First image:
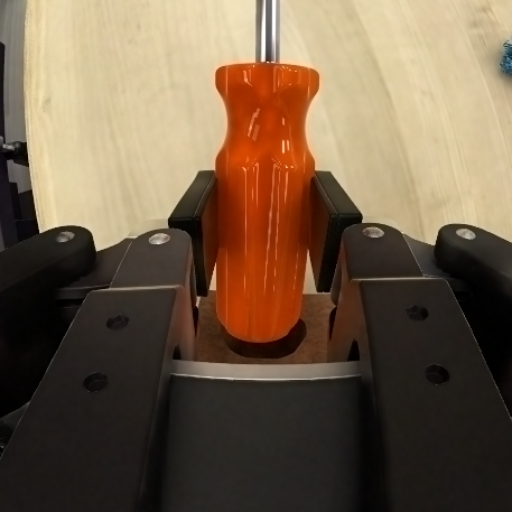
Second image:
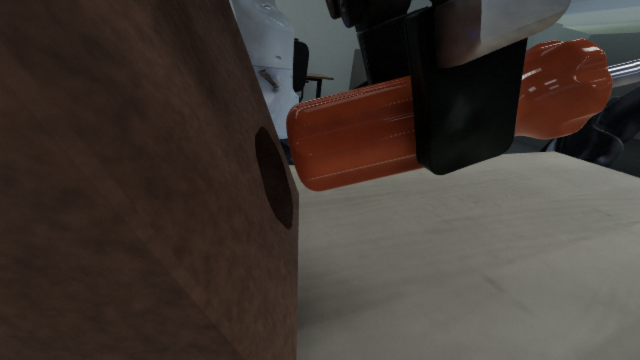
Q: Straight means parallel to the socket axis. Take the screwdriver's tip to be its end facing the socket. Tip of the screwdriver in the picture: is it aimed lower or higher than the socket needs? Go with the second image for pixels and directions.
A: higher
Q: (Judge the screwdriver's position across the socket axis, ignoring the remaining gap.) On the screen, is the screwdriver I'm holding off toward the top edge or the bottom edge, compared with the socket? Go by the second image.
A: top
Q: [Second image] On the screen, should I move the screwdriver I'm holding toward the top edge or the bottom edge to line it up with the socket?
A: bottom
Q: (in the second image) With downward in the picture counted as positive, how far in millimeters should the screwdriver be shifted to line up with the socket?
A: +6.7 mm
